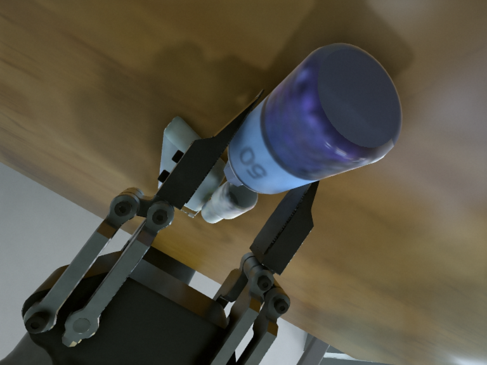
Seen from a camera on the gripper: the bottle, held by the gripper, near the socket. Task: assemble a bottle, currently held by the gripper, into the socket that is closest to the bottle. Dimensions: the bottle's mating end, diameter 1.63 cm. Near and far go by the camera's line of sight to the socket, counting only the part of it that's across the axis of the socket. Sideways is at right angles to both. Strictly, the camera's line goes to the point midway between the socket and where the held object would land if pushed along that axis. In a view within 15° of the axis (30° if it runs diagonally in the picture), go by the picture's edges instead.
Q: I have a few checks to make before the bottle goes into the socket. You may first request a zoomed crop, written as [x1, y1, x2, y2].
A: [170, 80, 310, 220]
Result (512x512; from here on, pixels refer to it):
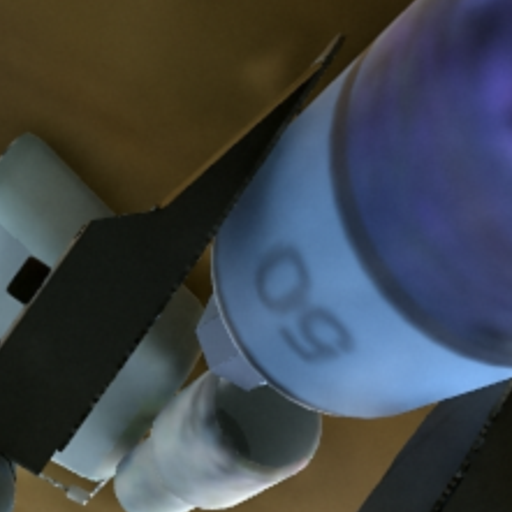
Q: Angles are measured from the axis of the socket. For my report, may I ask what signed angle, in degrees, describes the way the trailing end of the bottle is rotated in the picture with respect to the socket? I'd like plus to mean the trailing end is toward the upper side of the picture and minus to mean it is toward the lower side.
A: -4°
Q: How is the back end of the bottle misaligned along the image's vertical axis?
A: Tilted down
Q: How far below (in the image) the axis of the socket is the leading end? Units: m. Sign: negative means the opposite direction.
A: -0.0116
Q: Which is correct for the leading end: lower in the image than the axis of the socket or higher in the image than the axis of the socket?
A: Higher
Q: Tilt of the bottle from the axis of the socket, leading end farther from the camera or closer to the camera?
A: Farther
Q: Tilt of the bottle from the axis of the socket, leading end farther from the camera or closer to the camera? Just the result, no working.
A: Farther
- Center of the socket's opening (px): [267, 410]
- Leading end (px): [247, 336]
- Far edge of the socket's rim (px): [304, 383]
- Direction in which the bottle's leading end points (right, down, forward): [-0.39, 0.19, 0.90]
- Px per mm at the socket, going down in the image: 6.1
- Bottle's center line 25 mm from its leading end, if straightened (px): [329, 272]
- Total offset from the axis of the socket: 0.0118 m
